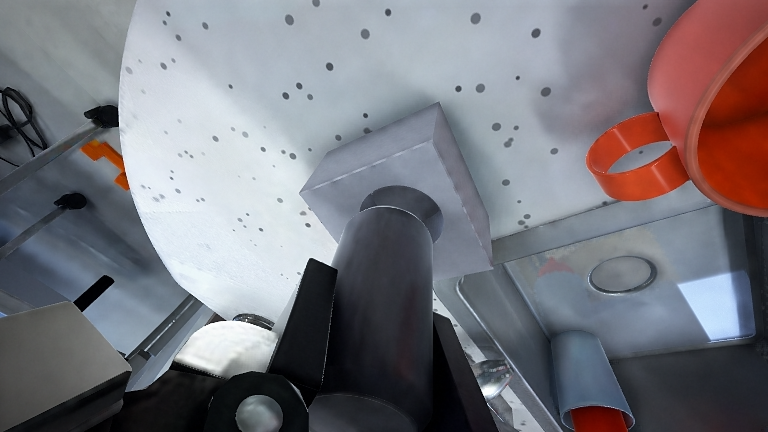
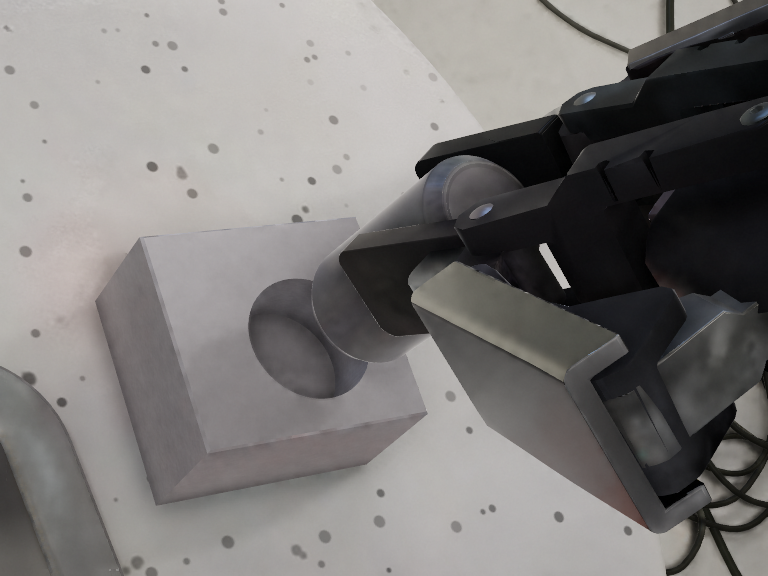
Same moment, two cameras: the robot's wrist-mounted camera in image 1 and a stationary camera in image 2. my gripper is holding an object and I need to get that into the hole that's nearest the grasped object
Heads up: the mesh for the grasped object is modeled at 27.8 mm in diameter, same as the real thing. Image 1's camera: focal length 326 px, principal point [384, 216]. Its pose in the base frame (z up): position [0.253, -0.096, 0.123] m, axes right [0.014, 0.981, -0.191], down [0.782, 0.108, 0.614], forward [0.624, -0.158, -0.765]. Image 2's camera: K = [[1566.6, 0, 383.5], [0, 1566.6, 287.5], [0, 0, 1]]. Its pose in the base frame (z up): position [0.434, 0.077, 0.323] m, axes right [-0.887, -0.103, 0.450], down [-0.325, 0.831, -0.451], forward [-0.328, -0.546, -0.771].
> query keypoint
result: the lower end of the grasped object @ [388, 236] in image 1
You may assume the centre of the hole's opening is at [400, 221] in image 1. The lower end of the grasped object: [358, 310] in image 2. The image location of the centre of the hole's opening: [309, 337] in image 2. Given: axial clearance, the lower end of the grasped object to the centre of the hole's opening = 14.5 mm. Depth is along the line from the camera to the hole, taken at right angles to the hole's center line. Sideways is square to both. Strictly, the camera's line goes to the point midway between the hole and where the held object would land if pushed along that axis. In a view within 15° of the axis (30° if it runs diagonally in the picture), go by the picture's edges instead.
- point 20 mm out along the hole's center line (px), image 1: [390, 261]
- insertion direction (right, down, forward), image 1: [0.19, -0.61, 0.77]
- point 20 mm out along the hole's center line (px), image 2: [347, 298]
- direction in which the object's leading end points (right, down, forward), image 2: [-0.49, 0.37, 0.79]
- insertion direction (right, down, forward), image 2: [-0.45, 0.45, 0.77]
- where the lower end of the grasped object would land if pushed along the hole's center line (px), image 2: [331, 338]
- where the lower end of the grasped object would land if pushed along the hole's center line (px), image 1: [395, 209]

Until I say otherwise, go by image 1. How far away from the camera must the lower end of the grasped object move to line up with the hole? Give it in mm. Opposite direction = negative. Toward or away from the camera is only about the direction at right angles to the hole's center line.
+4.8

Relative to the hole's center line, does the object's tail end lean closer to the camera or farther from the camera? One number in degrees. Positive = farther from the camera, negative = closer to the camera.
-4

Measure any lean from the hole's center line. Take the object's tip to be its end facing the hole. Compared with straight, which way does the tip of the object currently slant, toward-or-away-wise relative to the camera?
Away from the camera

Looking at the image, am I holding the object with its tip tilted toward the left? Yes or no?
Yes
